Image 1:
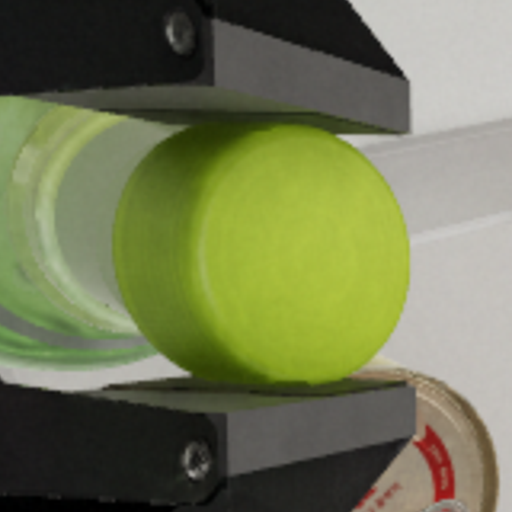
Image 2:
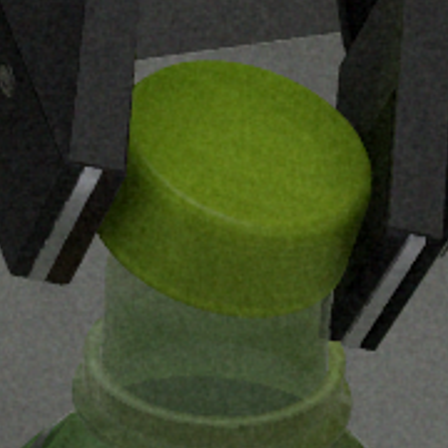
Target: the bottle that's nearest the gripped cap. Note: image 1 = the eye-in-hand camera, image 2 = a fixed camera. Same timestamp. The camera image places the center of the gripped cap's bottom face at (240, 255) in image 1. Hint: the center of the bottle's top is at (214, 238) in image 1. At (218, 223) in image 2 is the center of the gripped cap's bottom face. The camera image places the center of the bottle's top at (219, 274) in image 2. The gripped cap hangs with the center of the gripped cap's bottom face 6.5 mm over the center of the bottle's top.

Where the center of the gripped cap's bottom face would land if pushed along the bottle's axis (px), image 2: (214, 273)
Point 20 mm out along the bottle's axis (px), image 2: (229, 118)

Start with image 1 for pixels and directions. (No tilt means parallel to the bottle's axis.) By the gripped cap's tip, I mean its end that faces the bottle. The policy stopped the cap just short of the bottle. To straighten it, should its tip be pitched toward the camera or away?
Its tip should be pitched away from the camera.

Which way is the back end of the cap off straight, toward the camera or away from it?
Away from the camera, by 6°.
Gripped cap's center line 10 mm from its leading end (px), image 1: (300, 257)
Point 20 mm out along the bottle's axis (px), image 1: (301, 278)
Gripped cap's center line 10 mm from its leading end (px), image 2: (242, 157)
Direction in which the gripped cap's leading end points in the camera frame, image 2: [-0.26, 0.75, 0.61]
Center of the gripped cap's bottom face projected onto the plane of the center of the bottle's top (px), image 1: (213, 243)

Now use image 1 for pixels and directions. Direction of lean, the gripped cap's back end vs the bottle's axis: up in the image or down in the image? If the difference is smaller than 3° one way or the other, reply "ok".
Up

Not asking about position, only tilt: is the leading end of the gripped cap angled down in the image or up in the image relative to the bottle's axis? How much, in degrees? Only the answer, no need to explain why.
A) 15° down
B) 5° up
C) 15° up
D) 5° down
A
